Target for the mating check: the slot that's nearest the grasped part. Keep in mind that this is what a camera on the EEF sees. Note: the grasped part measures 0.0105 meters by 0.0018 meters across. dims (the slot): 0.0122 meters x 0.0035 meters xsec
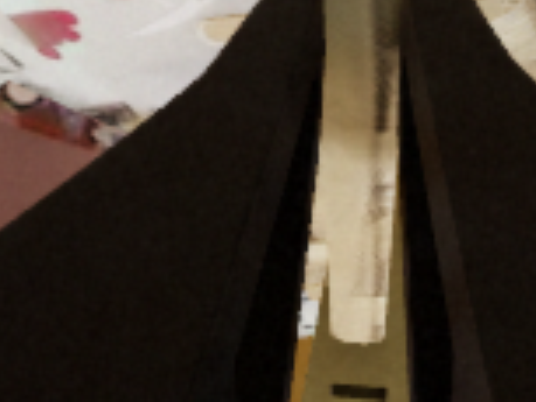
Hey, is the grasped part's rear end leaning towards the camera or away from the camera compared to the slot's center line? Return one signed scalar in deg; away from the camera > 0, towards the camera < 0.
-9
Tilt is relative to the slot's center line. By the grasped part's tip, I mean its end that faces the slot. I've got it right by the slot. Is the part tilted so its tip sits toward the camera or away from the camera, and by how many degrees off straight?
Tip away from the camera, 9°
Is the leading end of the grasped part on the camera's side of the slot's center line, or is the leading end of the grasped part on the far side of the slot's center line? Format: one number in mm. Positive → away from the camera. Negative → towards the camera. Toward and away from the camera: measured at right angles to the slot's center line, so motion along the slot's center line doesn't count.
3
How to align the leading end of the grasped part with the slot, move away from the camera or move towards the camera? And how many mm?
towards, 3 mm
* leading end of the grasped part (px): [357, 339]
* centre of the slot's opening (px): [358, 392]
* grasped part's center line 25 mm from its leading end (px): [358, 295]
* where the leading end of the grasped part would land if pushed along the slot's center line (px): [359, 381]
